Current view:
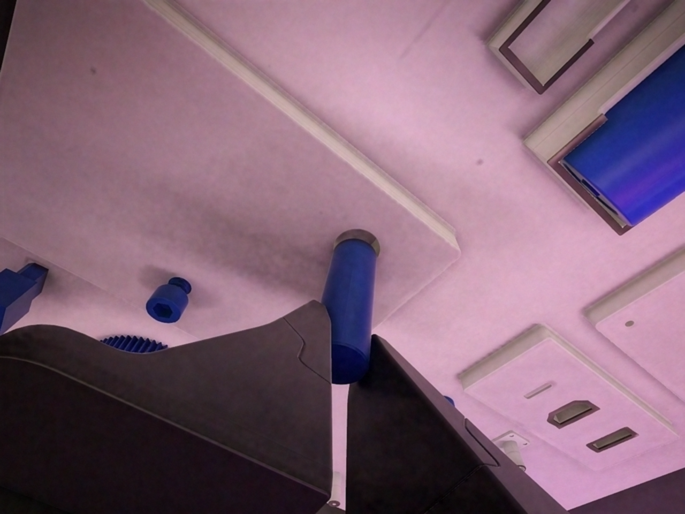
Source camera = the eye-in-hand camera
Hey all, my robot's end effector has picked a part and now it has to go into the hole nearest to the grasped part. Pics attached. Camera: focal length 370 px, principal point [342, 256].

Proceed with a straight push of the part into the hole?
No. Swing the part's back end 4° right, pivoting on its leading end. Shift the part 0.6 mm right and 1.8 mm toward the camera. Then push it straight in.
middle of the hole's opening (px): [356, 249]
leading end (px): [354, 256]
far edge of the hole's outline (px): [356, 268]
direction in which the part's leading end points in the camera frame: [0.12, -0.55, 0.82]
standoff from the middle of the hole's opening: 2.3 mm
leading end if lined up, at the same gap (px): [356, 252]
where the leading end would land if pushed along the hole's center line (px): [354, 253]
